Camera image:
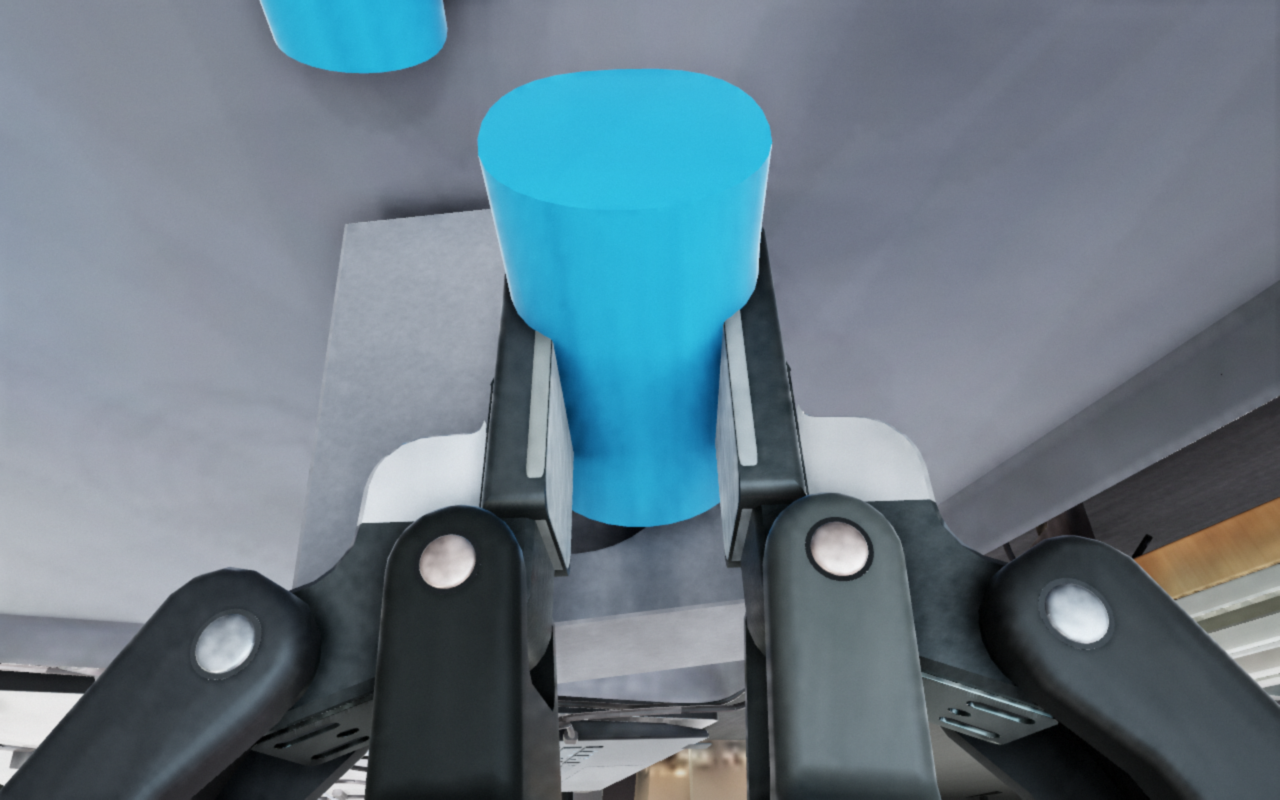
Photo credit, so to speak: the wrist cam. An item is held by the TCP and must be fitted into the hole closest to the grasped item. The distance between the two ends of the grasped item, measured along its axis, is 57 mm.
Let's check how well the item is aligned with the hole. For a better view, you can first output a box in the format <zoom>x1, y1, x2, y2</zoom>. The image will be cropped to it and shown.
<zoom>280, 60, 890, 670</zoom>
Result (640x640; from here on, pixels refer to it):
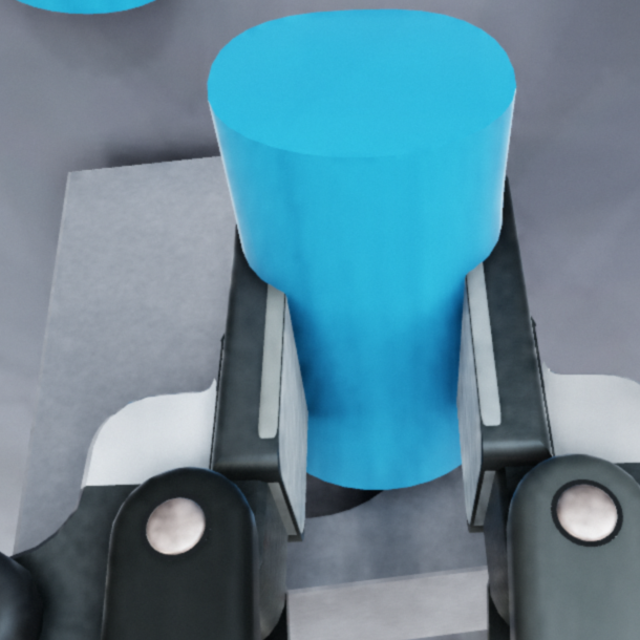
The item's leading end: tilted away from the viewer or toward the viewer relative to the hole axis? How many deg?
toward, 4°
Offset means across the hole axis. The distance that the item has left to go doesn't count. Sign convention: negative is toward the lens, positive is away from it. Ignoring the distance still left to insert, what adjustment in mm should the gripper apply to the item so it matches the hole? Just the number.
3
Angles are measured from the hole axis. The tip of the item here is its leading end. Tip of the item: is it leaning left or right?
Left.
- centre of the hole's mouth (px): (310, 446)
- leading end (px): (381, 417)
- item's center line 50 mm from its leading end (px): (378, 141)
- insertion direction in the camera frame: [0.03, 0.55, 0.84]
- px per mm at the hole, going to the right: 6.1
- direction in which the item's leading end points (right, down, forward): [0.01, 0.61, 0.79]
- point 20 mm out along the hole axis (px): (295, 383)
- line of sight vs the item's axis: 33°
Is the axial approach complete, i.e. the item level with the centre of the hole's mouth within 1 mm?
no
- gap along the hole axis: 12 mm
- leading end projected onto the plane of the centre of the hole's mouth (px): (383, 453)
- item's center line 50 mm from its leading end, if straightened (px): (366, 167)
